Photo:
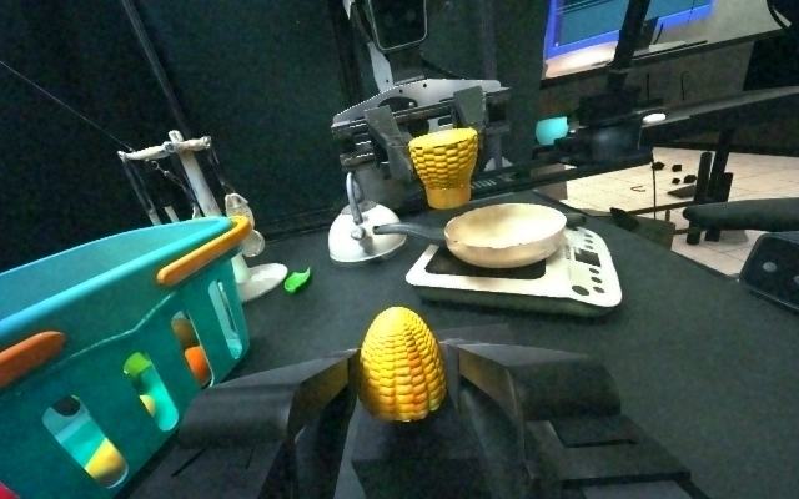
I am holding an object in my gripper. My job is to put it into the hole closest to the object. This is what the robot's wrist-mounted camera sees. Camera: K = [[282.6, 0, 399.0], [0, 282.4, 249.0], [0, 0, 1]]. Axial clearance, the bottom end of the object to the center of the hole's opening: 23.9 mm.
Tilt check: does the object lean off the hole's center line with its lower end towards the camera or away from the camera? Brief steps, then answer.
If it were straight, the object would be seen about 41° from end-on
It's seen about 50° from end-on
Its tail end leans 50 - 41 = 9° away from the camera, so its lower end points towards the camera
So: towards
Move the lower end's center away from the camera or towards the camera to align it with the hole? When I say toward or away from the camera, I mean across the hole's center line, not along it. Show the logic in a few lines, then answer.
Lower end at [402, 387], hole at [448, 394]
Gap along the axis ≈ 23.9 mm
Pushed straight in, it lands at [412, 422]
Its miss has a component of 18.0 px towards the camera
Scale that way ≈ 1.85 px/mm
Offset = 18.0 / 1.85 = 9.7 mm
So: away
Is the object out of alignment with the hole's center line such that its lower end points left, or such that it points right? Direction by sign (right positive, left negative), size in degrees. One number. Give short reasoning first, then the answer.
Lower end at [402, 387]
30 mm back along its center line: [397, 327]
If it were straight, that would be at [388, 335]
The difference has a component of 9.9 px right
At about 2.42 px/mm, that's 9.9 / 2.42 = 4.1 mm
Its tail end leans asin(4.1 / 30) = 8° that way, so its lower end points left
So: -8
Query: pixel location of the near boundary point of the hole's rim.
[461, 435]
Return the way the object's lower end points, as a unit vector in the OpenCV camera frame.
[0.08, 0.97, 0.25]
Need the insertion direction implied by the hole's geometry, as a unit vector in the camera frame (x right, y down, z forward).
[0.20, 0.90, 0.40]
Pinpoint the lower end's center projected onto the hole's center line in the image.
[442, 360]
